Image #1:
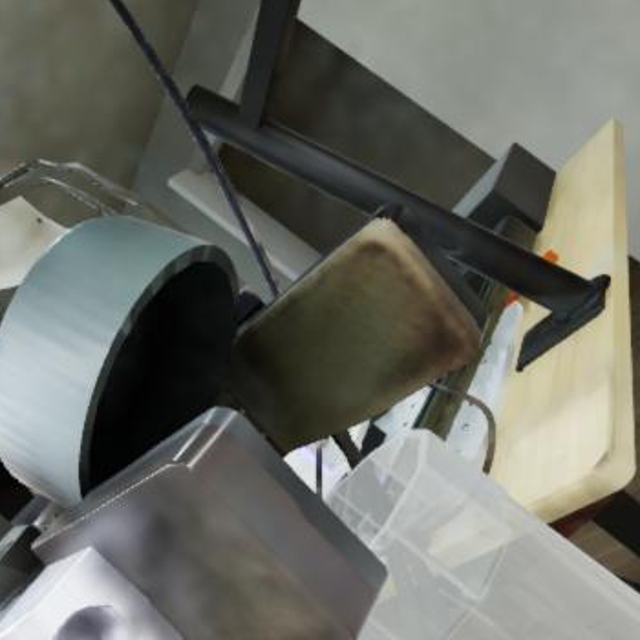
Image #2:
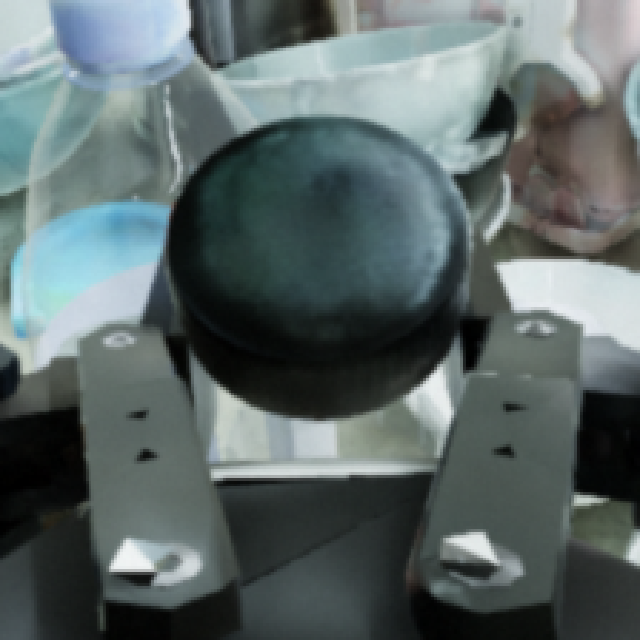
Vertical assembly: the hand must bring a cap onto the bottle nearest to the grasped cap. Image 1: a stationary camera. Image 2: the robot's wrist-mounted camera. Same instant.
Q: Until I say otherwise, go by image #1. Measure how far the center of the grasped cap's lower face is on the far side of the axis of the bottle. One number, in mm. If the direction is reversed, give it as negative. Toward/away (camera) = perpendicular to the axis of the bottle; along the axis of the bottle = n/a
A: 0
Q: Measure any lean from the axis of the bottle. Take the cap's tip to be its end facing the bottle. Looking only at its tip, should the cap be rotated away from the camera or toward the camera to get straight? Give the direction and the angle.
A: Away from the camera, 17°
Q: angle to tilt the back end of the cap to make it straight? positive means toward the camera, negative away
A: +17°
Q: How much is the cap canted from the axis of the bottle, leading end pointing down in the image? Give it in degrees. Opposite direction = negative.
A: -14
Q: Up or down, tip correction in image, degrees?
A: Down 14°
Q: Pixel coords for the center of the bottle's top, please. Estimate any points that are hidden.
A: (332, 529)
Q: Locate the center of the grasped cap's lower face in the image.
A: (172, 395)
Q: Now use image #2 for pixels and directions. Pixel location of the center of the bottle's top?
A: (336, 436)
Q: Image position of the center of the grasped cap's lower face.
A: (320, 291)
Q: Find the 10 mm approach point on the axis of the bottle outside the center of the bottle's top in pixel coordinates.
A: (332, 388)
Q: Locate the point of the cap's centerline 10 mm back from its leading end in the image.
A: (316, 252)
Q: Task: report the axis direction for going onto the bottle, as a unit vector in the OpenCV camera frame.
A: [0.13, 0.80, 0.59]
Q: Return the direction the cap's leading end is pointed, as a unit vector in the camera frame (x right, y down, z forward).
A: [0.13, 0.52, 0.85]
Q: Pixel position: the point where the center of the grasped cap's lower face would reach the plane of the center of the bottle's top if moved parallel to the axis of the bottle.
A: (332, 435)
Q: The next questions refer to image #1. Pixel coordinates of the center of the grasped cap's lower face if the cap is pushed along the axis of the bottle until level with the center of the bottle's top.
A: (335, 525)
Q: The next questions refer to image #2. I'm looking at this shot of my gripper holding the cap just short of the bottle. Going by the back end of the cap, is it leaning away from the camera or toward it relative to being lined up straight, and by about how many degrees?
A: Toward the camera, 22°
